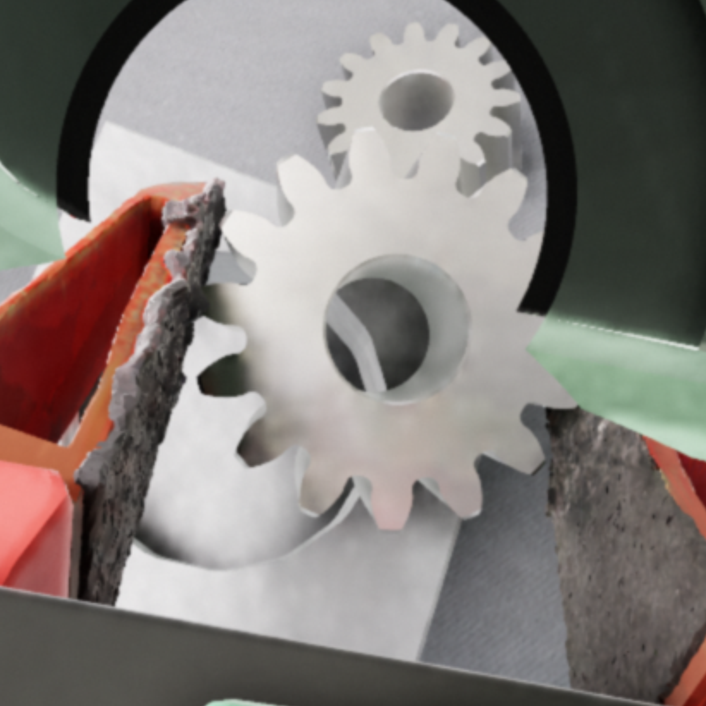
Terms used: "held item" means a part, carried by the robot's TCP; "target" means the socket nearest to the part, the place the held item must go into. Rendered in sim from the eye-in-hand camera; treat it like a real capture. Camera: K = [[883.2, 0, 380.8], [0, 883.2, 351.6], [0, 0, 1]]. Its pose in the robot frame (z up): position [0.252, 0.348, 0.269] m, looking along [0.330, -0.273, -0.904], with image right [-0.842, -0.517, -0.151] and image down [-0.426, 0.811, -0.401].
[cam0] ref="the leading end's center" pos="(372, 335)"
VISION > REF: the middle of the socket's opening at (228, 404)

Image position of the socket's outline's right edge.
(387, 408)
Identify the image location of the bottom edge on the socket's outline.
(221, 571)
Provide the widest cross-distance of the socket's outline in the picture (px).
328 px
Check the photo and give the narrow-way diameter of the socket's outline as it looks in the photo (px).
317 px
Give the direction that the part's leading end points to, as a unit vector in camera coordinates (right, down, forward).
[-0.12, 0.00, 0.99]
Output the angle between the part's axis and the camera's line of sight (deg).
6°
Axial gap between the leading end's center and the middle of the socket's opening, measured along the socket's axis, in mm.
Unclear when looking along the axis: roughly 0 to 12 mm. A side view would settle it.
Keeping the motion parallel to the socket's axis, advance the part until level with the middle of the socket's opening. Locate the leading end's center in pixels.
(363, 348)
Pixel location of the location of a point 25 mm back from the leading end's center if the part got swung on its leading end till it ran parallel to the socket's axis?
(410, 278)
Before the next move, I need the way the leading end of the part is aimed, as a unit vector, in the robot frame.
[0.42, -0.21, -0.88]
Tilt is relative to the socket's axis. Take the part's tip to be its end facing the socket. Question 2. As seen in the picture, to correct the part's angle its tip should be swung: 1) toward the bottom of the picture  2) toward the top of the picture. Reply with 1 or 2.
1
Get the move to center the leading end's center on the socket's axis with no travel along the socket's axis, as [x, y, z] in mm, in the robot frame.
[10.5, 16.9, 4.1]
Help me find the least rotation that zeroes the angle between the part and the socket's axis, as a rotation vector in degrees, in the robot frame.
[11, 4, 4]
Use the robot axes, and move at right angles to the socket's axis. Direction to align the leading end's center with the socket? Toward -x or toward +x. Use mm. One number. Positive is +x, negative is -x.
+10.5
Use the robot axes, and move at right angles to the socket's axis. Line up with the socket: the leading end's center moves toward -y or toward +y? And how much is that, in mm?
+y, 16.9 mm
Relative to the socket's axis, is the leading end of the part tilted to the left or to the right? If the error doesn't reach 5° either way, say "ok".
ok
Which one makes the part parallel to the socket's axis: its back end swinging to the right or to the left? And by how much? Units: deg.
right, 3°
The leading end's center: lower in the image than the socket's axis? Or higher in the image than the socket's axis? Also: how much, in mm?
higher, 8.4 mm
